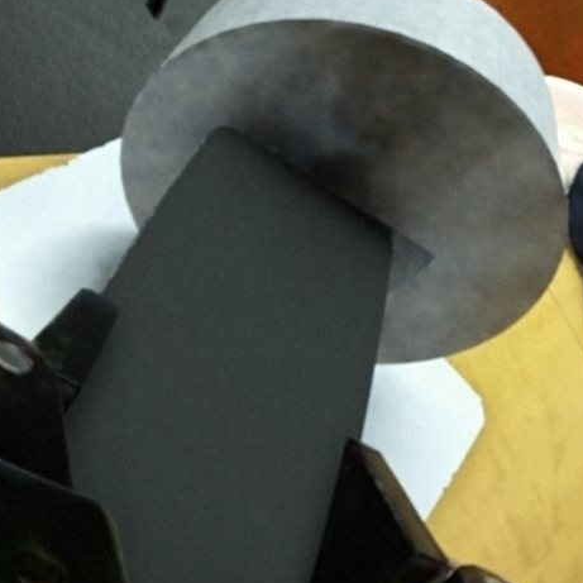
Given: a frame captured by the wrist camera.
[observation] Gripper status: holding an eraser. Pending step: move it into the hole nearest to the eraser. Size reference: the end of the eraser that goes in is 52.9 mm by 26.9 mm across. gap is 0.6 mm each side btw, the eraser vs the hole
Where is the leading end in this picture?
(283, 208)
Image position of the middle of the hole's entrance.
(330, 234)
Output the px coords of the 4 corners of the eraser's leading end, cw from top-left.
(229, 120), (389, 226), (328, 283), (182, 189)
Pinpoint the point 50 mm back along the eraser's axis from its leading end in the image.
(221, 362)
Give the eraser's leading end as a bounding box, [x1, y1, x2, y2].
[182, 120, 389, 283]
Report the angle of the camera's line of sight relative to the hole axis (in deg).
47°
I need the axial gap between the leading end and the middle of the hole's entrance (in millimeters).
9.2 mm
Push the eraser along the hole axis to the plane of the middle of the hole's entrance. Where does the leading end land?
(292, 184)
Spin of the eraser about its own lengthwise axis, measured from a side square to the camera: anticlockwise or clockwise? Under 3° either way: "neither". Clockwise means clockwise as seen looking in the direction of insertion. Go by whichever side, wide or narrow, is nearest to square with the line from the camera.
clockwise
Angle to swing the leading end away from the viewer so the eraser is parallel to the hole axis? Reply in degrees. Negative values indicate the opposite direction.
-7
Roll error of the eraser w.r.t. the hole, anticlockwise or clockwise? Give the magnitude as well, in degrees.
clockwise, 1°
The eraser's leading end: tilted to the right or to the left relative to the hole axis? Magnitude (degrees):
left, 1°
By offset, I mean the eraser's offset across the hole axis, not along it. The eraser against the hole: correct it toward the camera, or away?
away
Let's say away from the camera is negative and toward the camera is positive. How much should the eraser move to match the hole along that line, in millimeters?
-12.8 mm
